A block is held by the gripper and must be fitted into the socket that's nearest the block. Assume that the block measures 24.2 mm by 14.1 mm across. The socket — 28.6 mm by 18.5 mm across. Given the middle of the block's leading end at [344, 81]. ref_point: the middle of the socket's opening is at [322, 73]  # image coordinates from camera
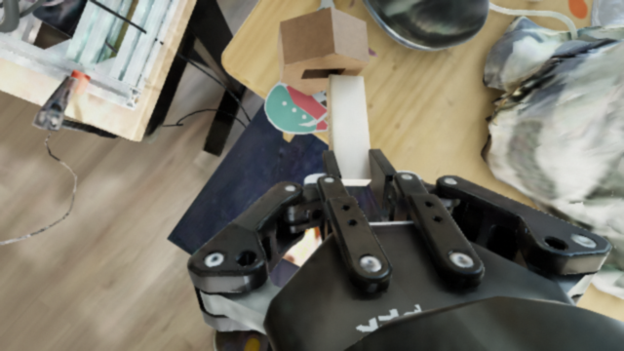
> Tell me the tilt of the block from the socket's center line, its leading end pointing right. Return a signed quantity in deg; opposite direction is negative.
2
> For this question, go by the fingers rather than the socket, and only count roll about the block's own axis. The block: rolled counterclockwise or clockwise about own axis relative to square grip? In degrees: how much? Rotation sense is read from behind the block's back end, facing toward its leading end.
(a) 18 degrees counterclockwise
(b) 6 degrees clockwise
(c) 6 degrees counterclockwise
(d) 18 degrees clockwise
b
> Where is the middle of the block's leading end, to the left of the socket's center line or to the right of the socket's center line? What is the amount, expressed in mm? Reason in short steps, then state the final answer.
Leading end at [344, 81], socket at [322, 73]
Gap along the axis ≈ 6.0 mm
Pushed straight in, it lands at [343, 73]
Its miss has a component of 20.6 px right
Scale that way ≈ 1.43 px/mm
Offset = 20.6 / 1.43 = 14.4 mm
So: 14.4 mm right
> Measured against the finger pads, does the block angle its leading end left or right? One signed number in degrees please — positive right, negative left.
1
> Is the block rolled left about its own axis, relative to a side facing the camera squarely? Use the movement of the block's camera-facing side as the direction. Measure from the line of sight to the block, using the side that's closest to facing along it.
No
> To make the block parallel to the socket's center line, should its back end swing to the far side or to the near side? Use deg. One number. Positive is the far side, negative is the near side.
20
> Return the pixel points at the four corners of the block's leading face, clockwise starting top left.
[329, 73], [363, 76], [357, 88], [325, 86]
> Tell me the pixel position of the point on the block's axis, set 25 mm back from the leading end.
[346, 112]
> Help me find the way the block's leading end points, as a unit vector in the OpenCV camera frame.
[-0.02, -0.95, 0.31]
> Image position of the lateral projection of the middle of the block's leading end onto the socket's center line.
[323, 82]
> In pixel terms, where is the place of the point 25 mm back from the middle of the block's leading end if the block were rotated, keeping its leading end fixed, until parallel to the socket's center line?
[347, 116]
